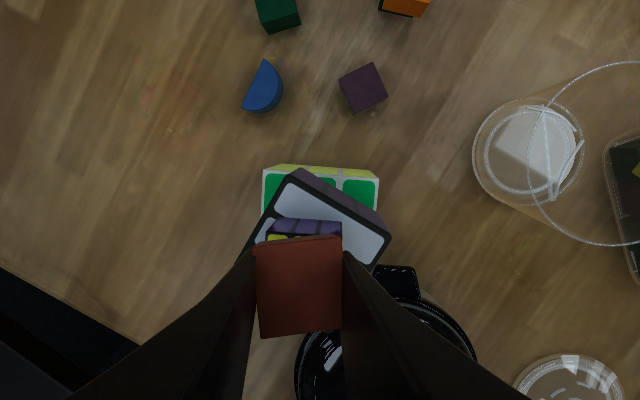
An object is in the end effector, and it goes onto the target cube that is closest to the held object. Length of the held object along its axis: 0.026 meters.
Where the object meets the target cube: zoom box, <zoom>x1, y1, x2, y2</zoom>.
<zoom>200, 160, 380, 340</zoom>
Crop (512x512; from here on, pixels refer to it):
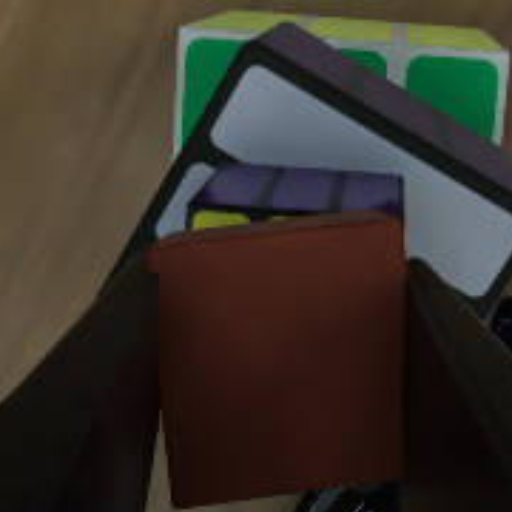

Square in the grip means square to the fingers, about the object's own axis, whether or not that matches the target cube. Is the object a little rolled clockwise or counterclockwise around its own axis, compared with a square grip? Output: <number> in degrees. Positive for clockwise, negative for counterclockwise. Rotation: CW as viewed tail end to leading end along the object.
-8

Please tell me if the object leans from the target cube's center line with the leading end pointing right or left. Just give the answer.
Left

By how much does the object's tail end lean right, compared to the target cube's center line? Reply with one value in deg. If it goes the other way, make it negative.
4

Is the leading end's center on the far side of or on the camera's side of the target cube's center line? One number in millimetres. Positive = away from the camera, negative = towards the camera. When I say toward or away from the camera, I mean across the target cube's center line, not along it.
-2.3

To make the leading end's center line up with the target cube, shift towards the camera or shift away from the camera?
Away

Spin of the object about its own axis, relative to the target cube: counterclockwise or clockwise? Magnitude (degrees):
10° counterclockwise

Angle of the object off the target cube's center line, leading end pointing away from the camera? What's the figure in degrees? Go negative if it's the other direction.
13

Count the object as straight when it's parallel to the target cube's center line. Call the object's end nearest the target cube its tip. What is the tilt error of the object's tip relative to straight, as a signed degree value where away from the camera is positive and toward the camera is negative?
+13°
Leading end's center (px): (282, 324)
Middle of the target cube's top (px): (289, 316)
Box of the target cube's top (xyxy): [176, 202, 406, 428]
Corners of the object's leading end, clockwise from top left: (166, 232), (373, 207), (397, 415), (188, 444)
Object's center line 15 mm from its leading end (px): (285, 344)
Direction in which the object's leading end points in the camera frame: [-0.08, 0.06, 1.00]
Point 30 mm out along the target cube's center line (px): (258, 415)
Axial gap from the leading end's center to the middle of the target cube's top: 9.2 mm
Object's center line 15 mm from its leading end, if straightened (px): (267, 372)
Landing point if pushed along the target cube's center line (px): (290, 299)
